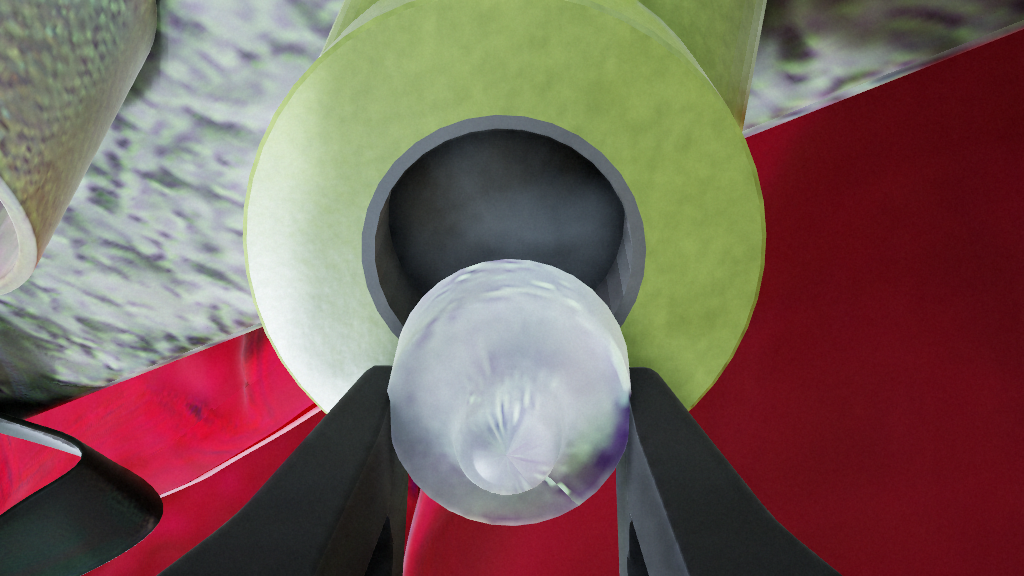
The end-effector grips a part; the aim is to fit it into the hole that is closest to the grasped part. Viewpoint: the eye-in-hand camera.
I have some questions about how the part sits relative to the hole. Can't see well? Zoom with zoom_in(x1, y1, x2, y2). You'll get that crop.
zoom_in(220, 0, 760, 540)
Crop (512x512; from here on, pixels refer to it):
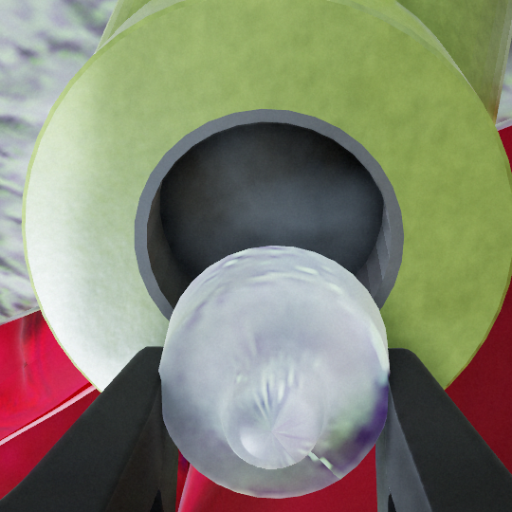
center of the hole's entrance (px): [268, 241]
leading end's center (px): [276, 348]
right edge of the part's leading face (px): [386, 355]
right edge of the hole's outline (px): [390, 249]
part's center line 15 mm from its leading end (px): [273, 404]
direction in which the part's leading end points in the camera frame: [0.02, -0.28, 0.96]
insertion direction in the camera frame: [0.02, -0.36, 0.93]
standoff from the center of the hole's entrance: 12.3 mm
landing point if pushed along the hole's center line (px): [279, 303]
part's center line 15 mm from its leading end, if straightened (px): [273, 416]

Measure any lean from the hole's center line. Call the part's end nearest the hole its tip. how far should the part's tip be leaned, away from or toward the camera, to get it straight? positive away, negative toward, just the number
-4.7°

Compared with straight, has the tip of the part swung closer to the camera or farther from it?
farther

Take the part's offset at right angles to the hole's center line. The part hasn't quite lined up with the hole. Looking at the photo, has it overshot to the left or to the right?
It has overshot to the right.

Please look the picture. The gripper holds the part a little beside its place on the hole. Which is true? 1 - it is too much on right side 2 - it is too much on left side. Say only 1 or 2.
1

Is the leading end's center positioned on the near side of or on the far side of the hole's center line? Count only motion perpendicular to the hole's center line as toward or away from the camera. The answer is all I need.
far side

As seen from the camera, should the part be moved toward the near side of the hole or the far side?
near
